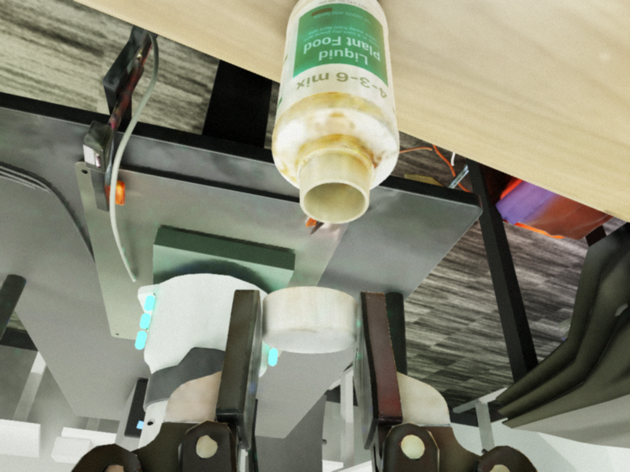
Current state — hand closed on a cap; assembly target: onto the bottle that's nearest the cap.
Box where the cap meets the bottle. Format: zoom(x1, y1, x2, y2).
zoom(220, 160, 460, 400)
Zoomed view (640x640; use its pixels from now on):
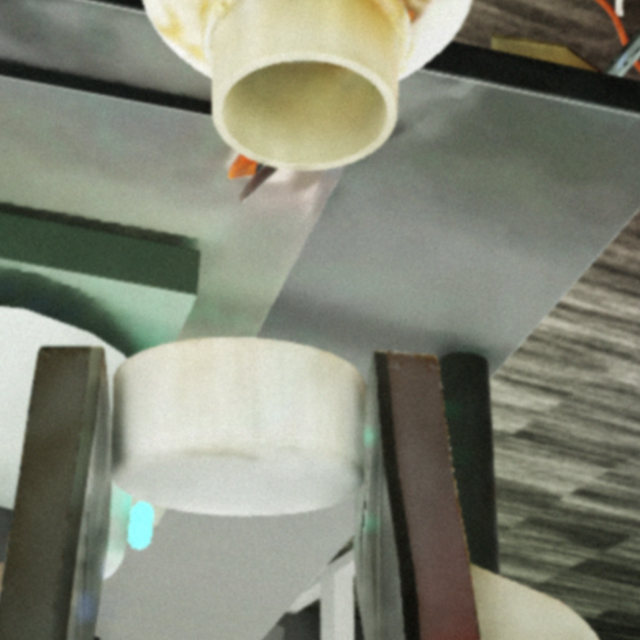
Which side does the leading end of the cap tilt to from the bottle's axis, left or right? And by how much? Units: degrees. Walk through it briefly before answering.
Leading end at (239, 381)
10 mm back along its center line: (237, 472)
If it were straight, that would be at (236, 468)
The difference has a component of 0.9 px right
At about 9.66 px/mm, that's 0.9 / 9.66 = 0.1 mm
Its rear end leans asin(0.1 / 10) = 1° that way, so its leading end points left
Answer: 1° left
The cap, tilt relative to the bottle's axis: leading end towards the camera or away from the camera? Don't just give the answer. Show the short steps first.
If it were straight, the cap would be seen about 62° from end-on
It's seen about 70° from end-on
Its rear end leans 70 - 62 = 8° away from the camera, so its leading end points towards the camera
Answer: towards
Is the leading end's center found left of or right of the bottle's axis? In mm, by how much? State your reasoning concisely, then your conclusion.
Leading end at (239, 381), bottle at (304, 116)
Gap along the axis ≈ 29.5 mm
Pushed straight on, it lands at (247, 164)
Its miss has a component of 55.5 px left
Scale that way ≈ 8.48 px/mm
Offset = 55.5 / 8.48 = 6.5 mm
Answer: 6.5 mm left
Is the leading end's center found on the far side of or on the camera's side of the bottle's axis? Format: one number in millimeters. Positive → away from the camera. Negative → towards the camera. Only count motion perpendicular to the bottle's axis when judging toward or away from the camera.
+9.3
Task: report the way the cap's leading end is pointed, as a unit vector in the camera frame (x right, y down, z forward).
[0.02, -0.88, 0.47]
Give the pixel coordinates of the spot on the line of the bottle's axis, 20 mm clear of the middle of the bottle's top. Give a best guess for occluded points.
(303, 262)
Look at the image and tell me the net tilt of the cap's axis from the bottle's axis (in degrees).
8
